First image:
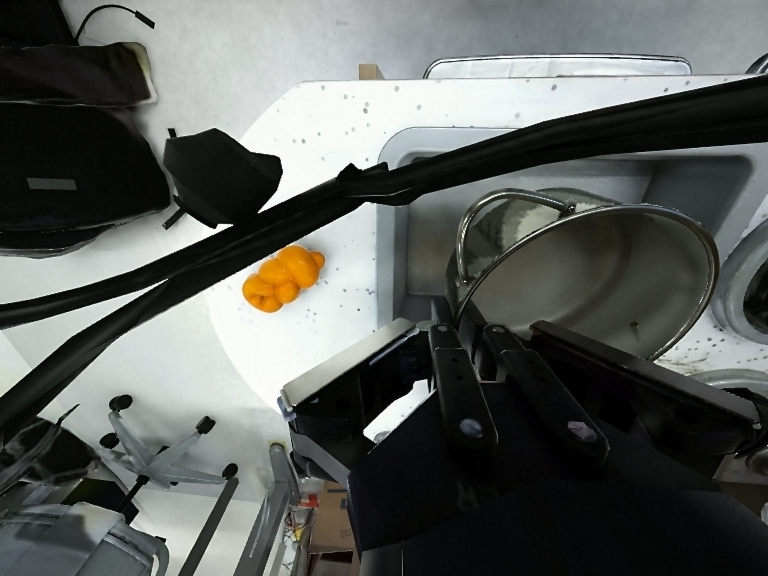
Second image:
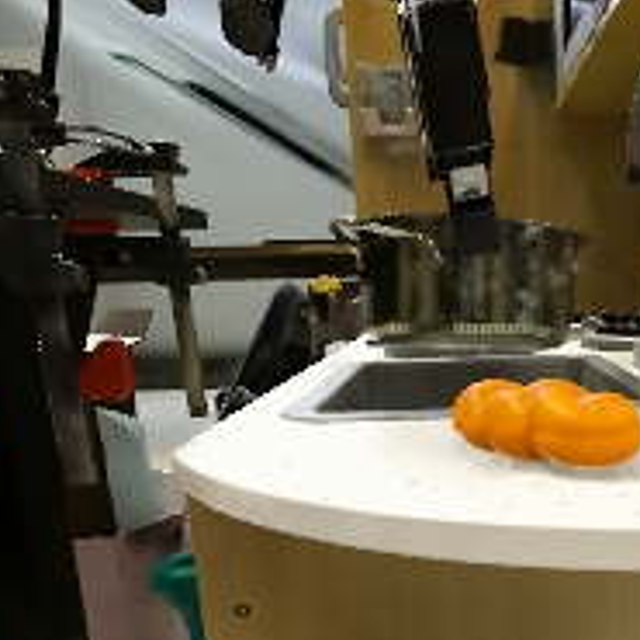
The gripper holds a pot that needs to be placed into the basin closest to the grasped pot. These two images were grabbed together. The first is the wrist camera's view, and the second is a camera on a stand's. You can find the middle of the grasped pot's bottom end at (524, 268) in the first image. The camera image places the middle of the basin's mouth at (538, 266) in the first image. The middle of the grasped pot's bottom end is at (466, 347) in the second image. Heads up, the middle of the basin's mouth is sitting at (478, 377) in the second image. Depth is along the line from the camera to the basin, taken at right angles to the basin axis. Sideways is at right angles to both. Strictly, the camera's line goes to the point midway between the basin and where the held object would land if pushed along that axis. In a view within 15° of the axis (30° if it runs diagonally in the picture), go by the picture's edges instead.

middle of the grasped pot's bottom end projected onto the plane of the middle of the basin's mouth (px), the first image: (516, 257)
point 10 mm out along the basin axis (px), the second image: (477, 360)
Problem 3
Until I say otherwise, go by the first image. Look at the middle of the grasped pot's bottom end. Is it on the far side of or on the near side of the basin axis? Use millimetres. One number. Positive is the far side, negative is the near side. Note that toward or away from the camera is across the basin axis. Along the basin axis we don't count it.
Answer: -17.7
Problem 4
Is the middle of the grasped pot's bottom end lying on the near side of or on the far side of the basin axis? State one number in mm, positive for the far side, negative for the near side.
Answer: -17.7
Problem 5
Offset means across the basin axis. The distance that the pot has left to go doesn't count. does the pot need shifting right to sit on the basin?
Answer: yes
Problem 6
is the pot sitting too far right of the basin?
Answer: no
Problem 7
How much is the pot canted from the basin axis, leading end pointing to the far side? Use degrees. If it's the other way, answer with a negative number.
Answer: -7
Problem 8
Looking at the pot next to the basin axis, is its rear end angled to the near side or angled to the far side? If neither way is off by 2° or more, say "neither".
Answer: far side
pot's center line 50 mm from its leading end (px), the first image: (562, 312)
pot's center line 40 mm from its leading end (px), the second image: (468, 275)
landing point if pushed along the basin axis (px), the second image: (467, 381)
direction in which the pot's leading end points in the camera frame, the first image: [-0.02, -0.55, 0.83]
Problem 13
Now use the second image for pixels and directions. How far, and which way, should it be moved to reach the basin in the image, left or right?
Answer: 6.3 mm right
